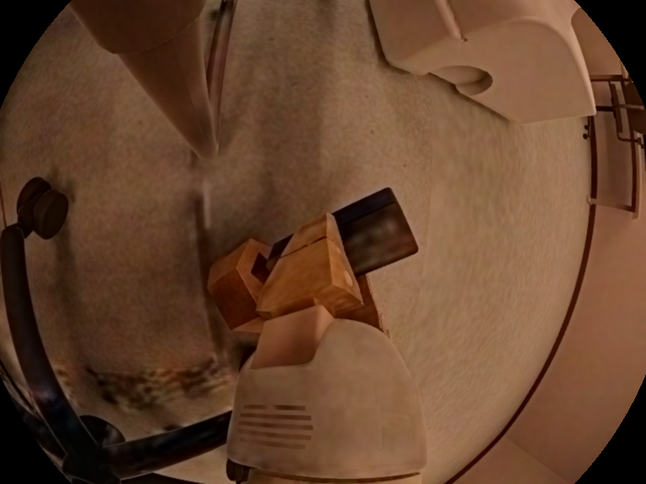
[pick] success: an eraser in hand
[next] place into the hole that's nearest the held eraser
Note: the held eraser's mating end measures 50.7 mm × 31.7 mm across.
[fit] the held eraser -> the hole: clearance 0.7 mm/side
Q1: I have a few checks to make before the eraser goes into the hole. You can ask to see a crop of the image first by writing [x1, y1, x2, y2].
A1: [160, 150, 380, 370]
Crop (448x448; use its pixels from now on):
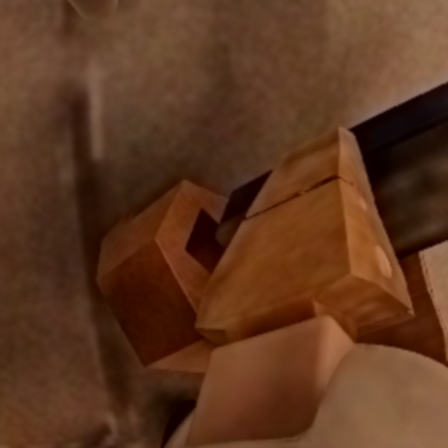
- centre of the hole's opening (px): [230, 261]
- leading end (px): [252, 250]
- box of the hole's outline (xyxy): [184, 207, 269, 317]
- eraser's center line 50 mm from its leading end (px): [344, 209]
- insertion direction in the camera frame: [-0.80, 0.49, 0.34]
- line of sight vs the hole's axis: 55.4 degrees
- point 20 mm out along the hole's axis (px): [260, 244]
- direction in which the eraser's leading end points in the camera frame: [-0.85, 0.40, 0.34]
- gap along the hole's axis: 16.6 mm
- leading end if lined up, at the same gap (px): [255, 247]
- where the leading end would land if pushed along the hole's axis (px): [227, 265]
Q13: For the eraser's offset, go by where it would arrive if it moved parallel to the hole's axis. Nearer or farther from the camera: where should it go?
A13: farther
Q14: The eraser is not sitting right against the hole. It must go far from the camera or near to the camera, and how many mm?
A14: Far from the camera, by 3.6 mm.
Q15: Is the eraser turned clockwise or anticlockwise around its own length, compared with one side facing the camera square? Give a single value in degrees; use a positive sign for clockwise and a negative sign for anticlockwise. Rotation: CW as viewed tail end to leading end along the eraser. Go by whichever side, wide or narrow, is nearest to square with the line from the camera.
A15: -32.5
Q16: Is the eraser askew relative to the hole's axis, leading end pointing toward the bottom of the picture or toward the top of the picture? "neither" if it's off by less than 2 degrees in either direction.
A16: up
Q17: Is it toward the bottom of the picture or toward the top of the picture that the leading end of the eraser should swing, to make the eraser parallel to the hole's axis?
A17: down
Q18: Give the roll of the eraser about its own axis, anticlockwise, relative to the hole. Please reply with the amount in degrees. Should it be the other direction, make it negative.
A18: 0.6
